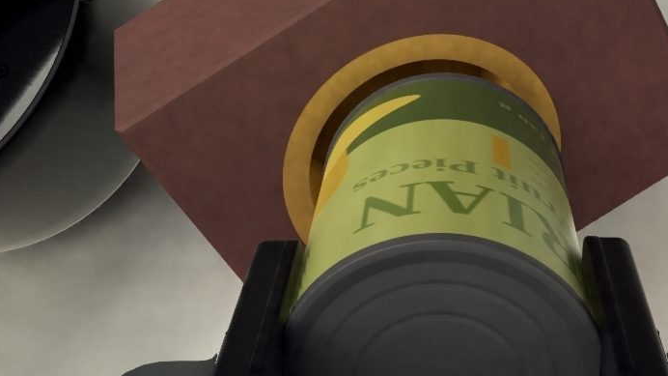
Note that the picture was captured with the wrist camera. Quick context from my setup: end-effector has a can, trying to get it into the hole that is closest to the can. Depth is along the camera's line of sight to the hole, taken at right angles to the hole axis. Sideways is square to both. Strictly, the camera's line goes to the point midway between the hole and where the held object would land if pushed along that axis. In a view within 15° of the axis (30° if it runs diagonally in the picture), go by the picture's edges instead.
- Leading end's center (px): (443,185)
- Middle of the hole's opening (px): (425,167)
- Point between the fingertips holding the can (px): (441,292)
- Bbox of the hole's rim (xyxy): [309, 60, 537, 266]
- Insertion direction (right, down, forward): [-0.24, -0.42, 0.87]
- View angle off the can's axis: 26 degrees
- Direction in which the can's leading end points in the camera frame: [0.03, -0.36, 0.93]
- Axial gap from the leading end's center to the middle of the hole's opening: 11.3 mm
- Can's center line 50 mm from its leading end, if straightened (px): (537,360)
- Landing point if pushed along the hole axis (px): (427,156)

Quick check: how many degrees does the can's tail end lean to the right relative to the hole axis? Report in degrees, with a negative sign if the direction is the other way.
-12

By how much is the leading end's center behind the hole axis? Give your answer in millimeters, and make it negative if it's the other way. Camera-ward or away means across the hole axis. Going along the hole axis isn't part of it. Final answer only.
-2.0

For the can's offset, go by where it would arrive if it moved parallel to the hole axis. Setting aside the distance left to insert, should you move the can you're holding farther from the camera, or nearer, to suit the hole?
Farther

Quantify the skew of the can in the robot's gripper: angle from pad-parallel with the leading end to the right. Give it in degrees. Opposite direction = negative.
0

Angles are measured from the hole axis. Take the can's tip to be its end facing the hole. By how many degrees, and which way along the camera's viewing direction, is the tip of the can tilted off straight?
11° away from the camera

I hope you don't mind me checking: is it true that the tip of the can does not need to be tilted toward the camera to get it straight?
No
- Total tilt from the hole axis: 17 degrees
